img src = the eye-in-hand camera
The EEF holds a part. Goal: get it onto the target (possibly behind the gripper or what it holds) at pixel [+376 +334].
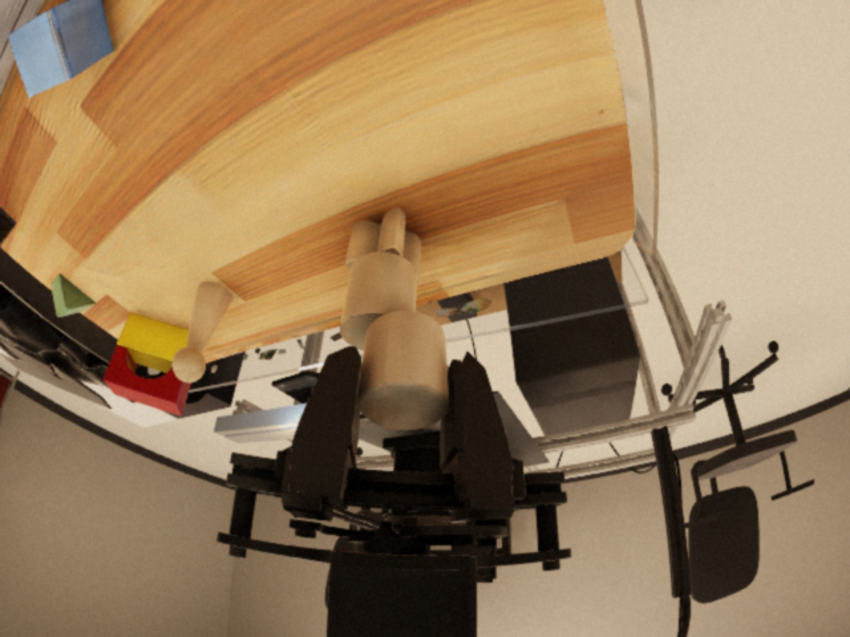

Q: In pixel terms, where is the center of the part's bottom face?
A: (405, 338)
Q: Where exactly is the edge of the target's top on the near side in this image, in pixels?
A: (377, 312)
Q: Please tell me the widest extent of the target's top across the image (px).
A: 75 px
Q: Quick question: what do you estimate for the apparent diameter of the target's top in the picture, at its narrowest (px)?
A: 40 px
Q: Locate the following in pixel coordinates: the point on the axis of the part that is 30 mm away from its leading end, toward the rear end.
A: (402, 407)
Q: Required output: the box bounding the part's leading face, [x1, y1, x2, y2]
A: [366, 308, 445, 363]
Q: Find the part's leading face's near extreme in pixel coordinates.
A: (409, 309)
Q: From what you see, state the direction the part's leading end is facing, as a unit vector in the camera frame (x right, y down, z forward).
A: [0.00, -0.70, 0.72]
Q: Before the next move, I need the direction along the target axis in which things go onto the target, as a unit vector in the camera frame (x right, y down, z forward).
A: [0.02, -0.82, 0.58]
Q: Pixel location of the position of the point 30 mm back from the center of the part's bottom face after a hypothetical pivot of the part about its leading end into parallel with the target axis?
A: (401, 415)
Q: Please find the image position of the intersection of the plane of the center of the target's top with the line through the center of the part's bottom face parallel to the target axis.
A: (406, 329)
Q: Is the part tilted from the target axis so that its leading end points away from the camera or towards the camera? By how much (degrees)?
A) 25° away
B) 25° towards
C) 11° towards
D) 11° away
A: D
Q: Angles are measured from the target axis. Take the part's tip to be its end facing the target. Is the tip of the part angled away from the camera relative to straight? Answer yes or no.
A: yes
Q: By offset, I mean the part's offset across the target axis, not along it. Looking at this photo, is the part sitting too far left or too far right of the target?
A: It's sitting too far right.
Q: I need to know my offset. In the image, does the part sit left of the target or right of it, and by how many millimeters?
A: Right of it, 11 mm
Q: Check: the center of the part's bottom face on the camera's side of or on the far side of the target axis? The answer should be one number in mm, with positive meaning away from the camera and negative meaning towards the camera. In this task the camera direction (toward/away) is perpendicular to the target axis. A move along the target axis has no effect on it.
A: -5
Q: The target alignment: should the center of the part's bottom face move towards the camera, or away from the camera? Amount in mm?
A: Away, 5 mm
